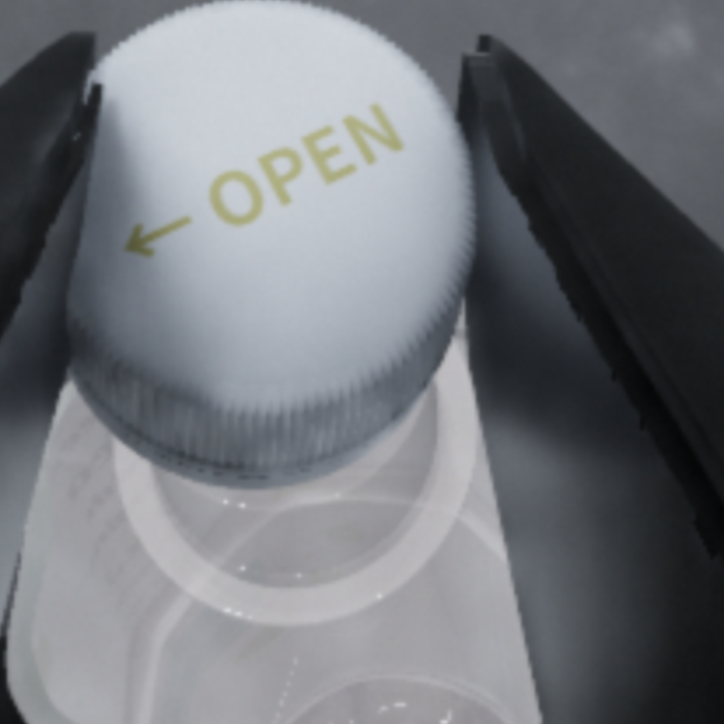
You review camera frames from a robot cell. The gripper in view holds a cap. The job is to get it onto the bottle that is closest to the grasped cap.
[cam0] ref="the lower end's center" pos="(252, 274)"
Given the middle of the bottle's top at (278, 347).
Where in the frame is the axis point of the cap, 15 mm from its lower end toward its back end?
(261, 181)
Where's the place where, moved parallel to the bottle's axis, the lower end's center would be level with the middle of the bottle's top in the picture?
(271, 351)
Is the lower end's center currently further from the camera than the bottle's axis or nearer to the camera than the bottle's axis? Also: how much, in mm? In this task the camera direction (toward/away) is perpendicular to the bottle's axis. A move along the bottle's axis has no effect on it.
Nearer, 0.1 mm
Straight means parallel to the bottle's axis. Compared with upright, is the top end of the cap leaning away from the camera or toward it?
toward
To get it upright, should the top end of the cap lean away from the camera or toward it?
away
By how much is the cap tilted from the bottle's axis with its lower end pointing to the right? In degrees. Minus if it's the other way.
-8
